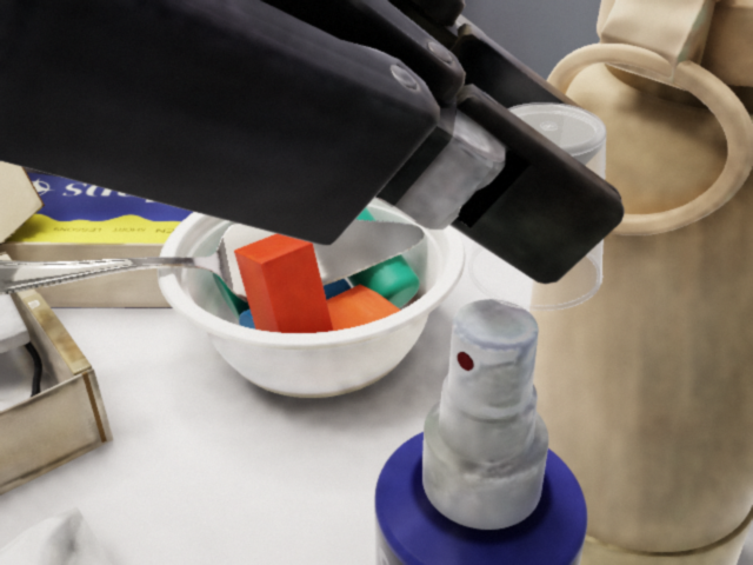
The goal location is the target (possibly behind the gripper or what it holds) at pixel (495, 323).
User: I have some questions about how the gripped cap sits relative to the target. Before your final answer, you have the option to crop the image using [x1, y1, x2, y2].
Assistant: [393, 80, 753, 440]
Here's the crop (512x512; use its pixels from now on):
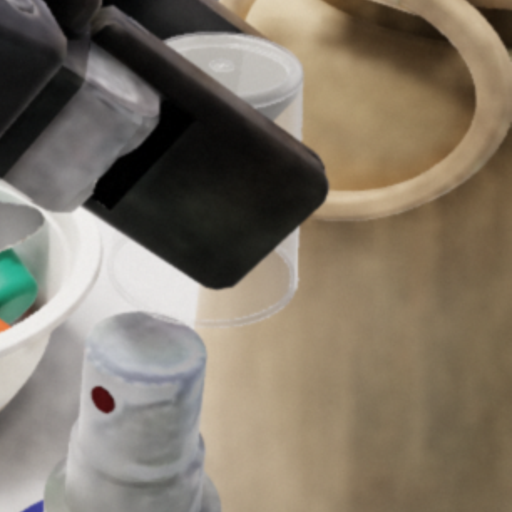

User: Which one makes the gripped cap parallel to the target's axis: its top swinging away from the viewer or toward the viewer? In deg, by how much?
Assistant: 0°

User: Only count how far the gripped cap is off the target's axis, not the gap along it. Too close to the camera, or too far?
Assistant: Too far.

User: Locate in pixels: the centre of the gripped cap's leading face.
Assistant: [201, 272]

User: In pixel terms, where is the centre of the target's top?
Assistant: [145, 346]

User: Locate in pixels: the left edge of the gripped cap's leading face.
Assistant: [107, 263]

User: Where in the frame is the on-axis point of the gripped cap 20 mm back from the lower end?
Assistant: [213, 151]

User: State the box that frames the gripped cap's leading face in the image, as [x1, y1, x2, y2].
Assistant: [107, 222, 297, 328]

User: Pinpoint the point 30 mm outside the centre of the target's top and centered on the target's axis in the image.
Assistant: [161, 161]

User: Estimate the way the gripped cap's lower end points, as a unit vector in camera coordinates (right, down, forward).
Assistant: [0.02, 0.82, 0.58]

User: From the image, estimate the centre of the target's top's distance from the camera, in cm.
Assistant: 17.4 cm

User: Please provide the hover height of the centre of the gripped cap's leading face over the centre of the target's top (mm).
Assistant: 6 mm

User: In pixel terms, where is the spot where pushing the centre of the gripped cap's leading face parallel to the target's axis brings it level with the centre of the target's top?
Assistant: [197, 306]
